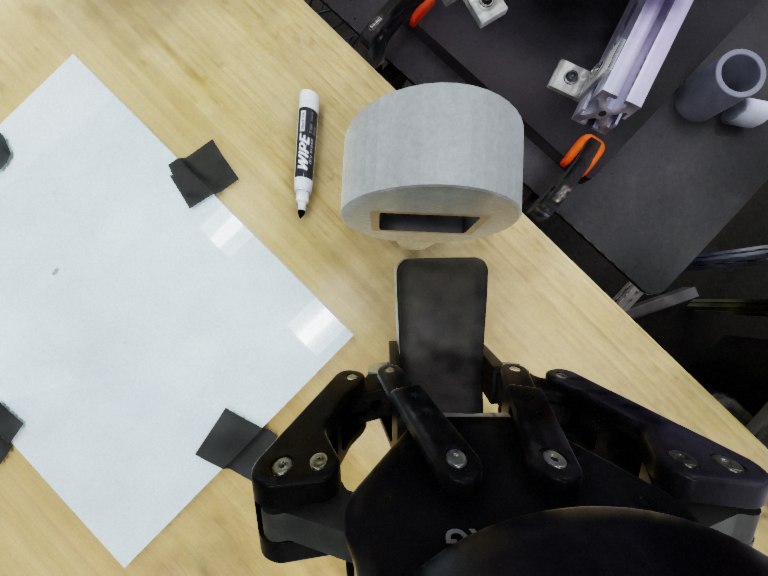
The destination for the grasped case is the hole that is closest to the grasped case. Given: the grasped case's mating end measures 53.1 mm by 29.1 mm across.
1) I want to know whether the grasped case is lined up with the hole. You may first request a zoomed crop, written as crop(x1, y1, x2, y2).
crop(300, 140, 580, 420)
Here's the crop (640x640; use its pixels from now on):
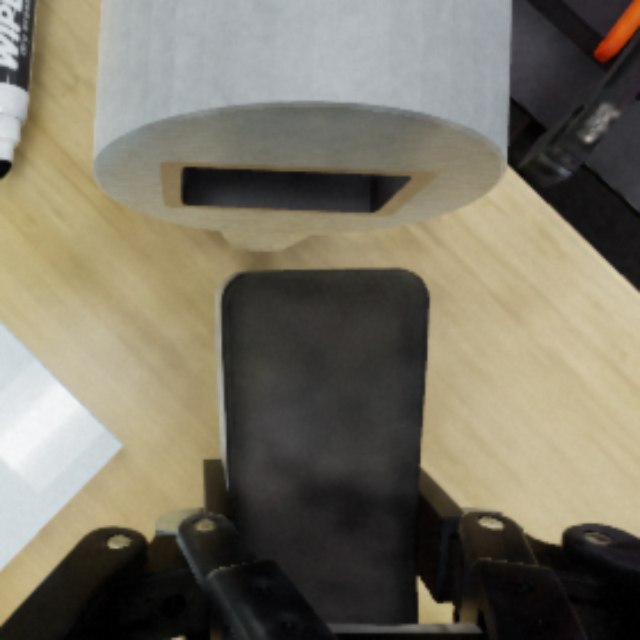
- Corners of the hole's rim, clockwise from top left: [177, 166], [418, 176], [374, 213], [182, 205]
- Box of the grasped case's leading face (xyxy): [230, 264, 408, 270]
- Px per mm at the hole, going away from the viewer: 1.1
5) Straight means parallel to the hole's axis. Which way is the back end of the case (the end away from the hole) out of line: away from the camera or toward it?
Away from the camera
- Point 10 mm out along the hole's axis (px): [285, 229]
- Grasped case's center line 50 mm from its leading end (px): [313, 450]
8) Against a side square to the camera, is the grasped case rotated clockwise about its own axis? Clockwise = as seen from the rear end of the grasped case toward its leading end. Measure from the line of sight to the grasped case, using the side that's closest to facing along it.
Yes
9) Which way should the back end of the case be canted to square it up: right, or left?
It should be canted left.
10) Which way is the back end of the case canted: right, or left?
It's canted right.
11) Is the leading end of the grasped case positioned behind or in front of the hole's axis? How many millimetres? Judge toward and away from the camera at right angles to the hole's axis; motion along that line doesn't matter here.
0 mm
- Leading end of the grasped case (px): [314, 267]
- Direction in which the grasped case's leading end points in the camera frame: [-0.01, -1.00, -0.09]
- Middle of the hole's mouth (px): [286, 192]
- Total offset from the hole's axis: 8 mm
